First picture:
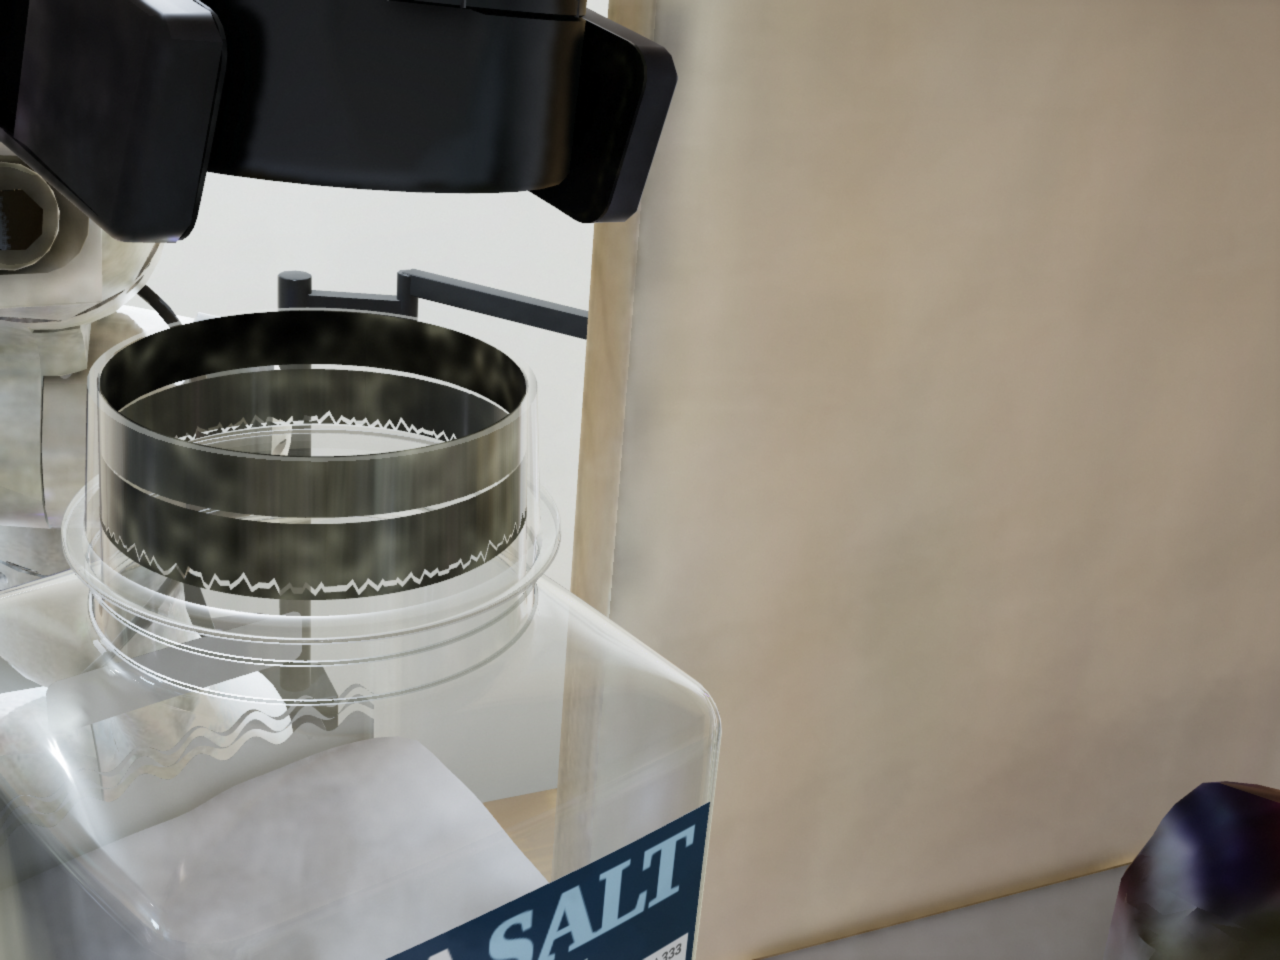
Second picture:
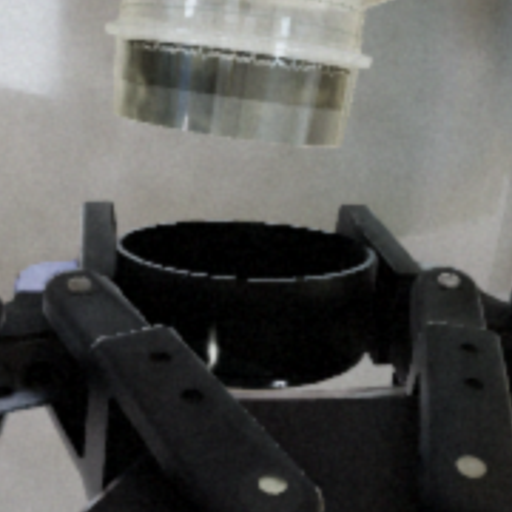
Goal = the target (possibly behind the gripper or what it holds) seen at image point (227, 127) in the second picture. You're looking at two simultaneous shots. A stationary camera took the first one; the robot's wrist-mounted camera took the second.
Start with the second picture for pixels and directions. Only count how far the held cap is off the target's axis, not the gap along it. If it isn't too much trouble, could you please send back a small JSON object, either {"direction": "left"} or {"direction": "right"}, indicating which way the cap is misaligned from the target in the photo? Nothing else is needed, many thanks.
{"direction": "right"}

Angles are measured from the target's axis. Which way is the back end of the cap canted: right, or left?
It's canted right.

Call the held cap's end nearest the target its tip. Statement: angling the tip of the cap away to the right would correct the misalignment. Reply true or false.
true

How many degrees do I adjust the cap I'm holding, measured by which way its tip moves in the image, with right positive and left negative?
6°

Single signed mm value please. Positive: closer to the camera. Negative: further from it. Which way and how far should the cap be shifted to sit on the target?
-6.1

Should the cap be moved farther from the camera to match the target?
Yes

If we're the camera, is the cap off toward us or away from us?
toward us
